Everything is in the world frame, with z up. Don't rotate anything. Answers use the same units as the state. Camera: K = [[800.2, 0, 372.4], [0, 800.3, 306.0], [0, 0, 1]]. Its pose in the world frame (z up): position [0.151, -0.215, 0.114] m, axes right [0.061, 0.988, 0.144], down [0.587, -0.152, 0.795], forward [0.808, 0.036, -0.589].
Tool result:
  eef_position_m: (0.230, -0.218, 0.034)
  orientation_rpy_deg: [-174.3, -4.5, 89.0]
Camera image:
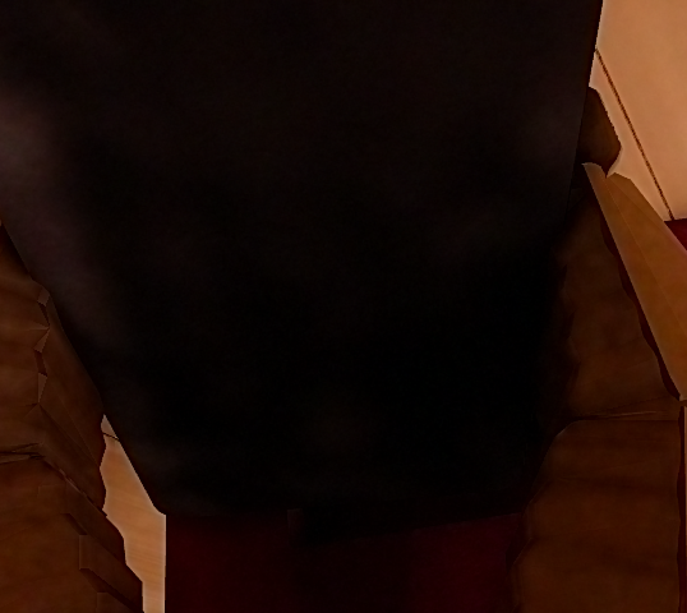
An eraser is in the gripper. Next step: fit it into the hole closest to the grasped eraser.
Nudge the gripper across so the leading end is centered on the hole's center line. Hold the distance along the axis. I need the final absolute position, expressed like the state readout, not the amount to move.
(0.230, -0.198, 0.030)
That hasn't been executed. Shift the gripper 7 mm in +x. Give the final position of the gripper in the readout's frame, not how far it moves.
(0.237, -0.218, 0.034)
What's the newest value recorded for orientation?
[-174.3, -4.5, 89.0]
